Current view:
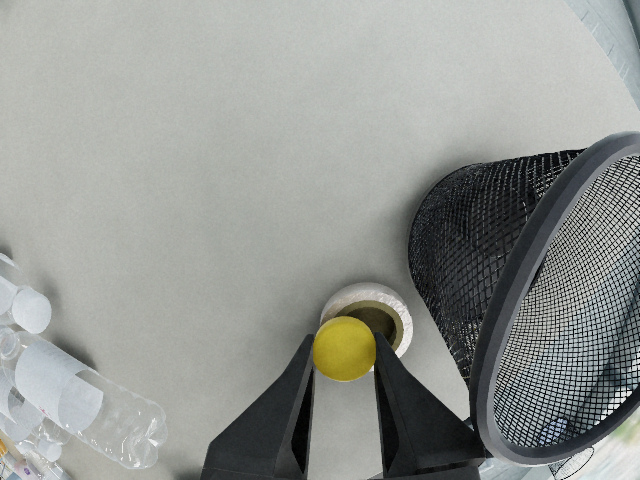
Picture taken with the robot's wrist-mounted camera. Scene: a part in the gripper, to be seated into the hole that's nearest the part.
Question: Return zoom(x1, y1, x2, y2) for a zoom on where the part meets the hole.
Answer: zoom(260, 250, 440, 430)
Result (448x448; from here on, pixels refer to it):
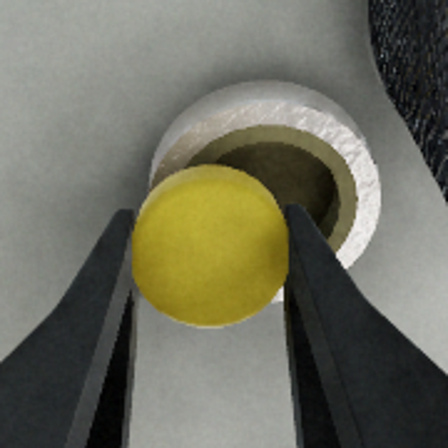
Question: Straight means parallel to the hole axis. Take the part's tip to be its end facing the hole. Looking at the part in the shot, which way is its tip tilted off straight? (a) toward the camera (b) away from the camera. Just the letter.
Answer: b
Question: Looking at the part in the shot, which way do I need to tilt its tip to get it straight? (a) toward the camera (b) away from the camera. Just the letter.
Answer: a
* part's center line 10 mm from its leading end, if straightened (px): (209, 266)
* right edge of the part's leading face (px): (285, 231)
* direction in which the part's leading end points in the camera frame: [0.07, 0.06, 1.00]
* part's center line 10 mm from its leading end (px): (210, 253)
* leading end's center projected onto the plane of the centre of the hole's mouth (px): (210, 221)
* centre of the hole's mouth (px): (265, 210)
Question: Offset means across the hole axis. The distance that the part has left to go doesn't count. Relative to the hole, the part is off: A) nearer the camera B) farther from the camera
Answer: B
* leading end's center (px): (209, 237)
